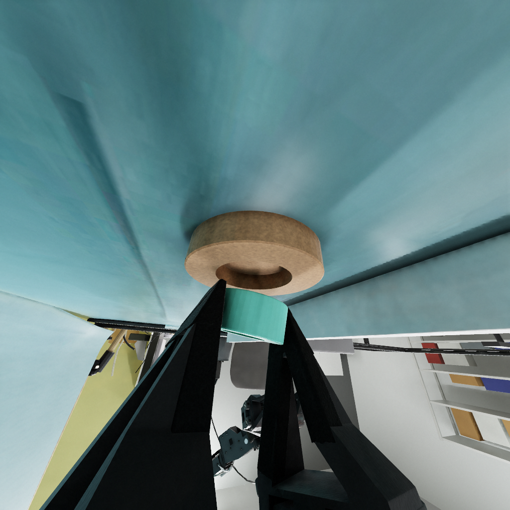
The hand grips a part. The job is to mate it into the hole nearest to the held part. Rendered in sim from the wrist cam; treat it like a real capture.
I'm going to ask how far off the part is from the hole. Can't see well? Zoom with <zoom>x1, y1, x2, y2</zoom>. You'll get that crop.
<zoom>180, 220, 330, 370</zoom>
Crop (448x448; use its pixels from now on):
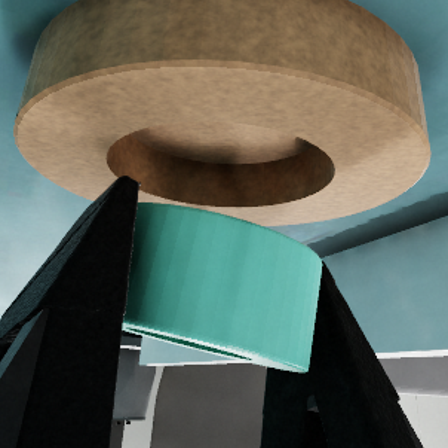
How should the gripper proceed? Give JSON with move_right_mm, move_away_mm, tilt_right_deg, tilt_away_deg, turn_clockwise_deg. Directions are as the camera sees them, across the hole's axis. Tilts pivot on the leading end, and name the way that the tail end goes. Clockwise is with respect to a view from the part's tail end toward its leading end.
{"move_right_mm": 0.5, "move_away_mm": -2.6, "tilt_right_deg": 10, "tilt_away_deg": -1, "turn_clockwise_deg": 0}
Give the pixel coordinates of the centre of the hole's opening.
[220, 172]
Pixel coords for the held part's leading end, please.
[213, 240]
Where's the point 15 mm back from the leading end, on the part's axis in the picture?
[194, 320]
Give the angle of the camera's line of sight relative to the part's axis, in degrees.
78°
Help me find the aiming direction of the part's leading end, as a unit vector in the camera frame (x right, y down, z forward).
[0.22, -0.86, 0.45]
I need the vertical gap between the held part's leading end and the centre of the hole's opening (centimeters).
1.34 cm
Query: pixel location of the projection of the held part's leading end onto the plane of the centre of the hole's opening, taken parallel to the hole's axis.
[217, 176]
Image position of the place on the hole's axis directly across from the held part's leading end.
[216, 237]
